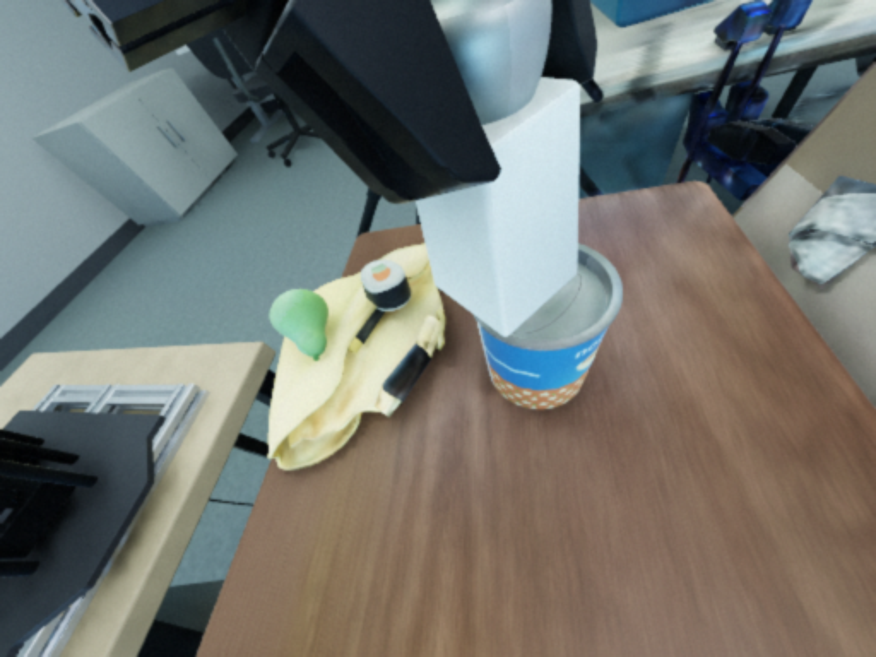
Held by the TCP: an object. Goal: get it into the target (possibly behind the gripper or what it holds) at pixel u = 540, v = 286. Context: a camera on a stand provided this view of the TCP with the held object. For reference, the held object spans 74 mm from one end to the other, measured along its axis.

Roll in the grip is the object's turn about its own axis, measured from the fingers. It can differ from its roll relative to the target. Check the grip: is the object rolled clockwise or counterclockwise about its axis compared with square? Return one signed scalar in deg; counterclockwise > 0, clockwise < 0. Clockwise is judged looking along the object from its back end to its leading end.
-12
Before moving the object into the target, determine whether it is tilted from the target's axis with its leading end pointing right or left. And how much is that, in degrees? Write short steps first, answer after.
Leading end at [501, 280]
50 mm back along its center line: [485, 128]
If it were straight, that would be at [484, 127]
The difference has a component of 0.6 px right
At about 4.57 px/mm, that's 0.6 / 4.57 = 0.1 mm
Its back end leans asin(0.1 / 50) = 0° that way
Answer: 0°
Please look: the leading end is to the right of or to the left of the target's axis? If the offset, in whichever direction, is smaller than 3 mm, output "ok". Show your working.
Leading end at [501, 280], target at [540, 286]
Gap along the axis ≈ 29.5 mm
Pushed straight in, it lands at [507, 327]
Its miss has a component of 34.4 px left
Scale that way ≈ 2.33 px/mm
Offset = 34.4 / 2.33 = 14.8 mm
Answer: Left
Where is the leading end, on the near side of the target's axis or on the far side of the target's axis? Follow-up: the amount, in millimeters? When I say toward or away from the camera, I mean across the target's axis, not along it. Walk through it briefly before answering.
Leading end at [501, 280], target at [540, 286]
Gap along the axis ≈ 29.5 mm
Pushed straight in, it lands at [507, 327]
Its miss has a component of 38.8 px to the near side
Scale that way ≈ 1.76 px/mm
Offset = 38.8 / 1.76 = 22.0 mm
Answer: Near side, 22.0 mm
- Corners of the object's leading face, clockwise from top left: [433, 285], [498, 233], [578, 273], [505, 340]
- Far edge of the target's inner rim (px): [537, 243]
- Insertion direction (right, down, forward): [0.24, 0.56, 0.79]
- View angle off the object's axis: 43°
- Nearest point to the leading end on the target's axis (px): [542, 234]
